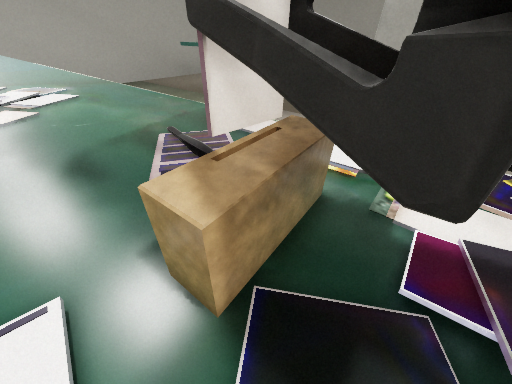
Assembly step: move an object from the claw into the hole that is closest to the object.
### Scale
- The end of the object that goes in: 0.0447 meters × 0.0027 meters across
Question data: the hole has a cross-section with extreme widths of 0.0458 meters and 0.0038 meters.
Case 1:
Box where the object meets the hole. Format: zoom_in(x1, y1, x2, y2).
zoom_in(100, 0, 330, 230)
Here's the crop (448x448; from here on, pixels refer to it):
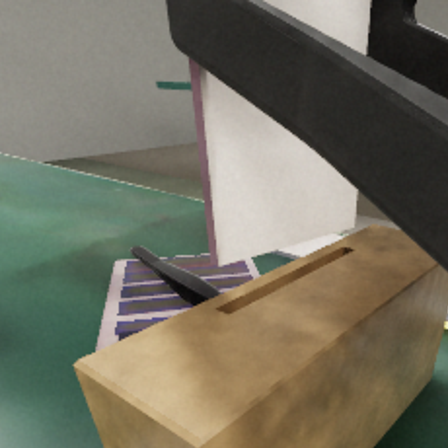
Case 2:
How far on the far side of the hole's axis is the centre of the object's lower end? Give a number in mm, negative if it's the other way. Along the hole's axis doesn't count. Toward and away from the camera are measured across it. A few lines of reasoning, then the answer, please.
Bottom at (292, 243), hole at (295, 274)
Gap along the axis ≈ 4.8 mm
Pushed straight in, it lands at (292, 263)
Its miss has a component of 11.1 px farther from the camera
Scale that way ≈ 1.67 px/mm
Offset = 11.1 / 1.67 = 6.6 mm
Answer: +6.6
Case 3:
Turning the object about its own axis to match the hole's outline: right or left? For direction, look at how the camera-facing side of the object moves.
right
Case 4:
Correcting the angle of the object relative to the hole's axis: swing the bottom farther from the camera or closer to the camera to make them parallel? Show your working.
If it were straight, the object would be seen about 71° from end-on
It's seen about 75° from end-on
Its rear end leans 75 - 71 = 4° farther from the camera, so its bottom points closer to the camera
Answer: farther
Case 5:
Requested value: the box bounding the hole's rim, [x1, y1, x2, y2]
[214, 246, 355, 314]
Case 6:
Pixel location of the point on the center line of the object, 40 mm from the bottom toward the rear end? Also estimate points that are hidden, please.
(294, 16)
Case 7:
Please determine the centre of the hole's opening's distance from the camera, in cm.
9.5 cm
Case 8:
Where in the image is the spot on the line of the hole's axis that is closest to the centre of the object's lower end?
(296, 254)
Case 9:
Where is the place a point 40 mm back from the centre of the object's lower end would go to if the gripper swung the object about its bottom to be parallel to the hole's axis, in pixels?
(293, 14)
